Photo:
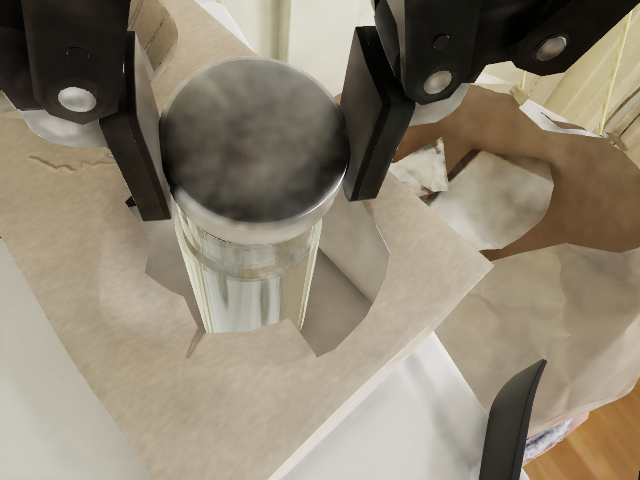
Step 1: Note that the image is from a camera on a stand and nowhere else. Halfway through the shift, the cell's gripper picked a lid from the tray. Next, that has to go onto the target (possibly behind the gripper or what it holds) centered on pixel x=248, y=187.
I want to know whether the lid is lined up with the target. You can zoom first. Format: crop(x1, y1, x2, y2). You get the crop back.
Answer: crop(90, 40, 400, 350)
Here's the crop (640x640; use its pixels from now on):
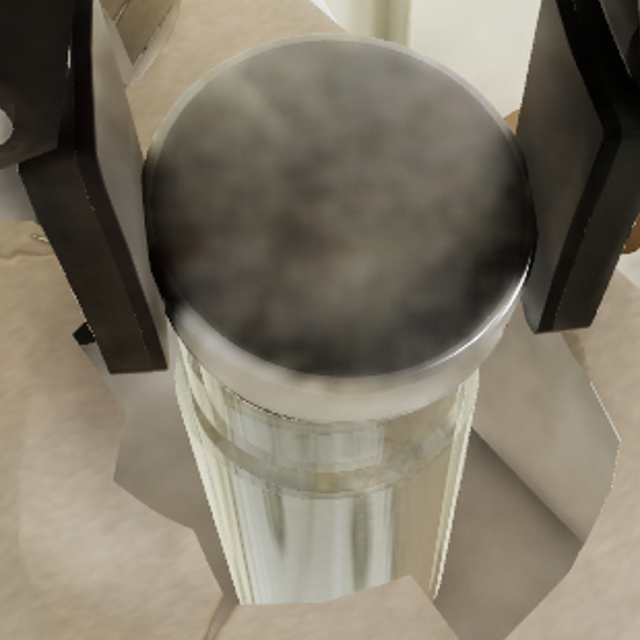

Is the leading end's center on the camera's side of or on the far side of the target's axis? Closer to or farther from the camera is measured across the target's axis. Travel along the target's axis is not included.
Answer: Far side

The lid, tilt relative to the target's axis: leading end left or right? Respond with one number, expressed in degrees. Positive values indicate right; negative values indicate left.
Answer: -1.8

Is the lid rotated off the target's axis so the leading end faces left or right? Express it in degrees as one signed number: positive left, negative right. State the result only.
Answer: 1.8

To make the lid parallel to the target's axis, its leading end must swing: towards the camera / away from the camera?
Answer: Towards

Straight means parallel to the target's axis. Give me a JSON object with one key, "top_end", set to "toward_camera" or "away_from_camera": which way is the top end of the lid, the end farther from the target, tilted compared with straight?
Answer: {"top_end": "toward_camera"}

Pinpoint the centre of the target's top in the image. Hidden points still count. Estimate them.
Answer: x=327, y=304

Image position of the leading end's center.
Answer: x=342, y=250

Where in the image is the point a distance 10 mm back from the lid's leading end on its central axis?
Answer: x=344, y=212

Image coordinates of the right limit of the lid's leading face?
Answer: x=519, y=250

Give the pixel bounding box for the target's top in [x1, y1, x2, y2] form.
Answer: [175, 194, 474, 433]

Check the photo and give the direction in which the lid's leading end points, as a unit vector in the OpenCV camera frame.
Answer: [-0.15, 0.27, 0.95]

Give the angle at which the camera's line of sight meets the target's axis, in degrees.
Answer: 36.7 degrees

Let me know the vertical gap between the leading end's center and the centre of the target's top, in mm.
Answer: 10.2 mm

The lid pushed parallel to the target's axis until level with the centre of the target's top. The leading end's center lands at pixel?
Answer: x=343, y=300

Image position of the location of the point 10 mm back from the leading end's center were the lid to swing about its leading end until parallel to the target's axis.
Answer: x=340, y=193

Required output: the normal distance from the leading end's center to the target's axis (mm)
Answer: 2.2 mm
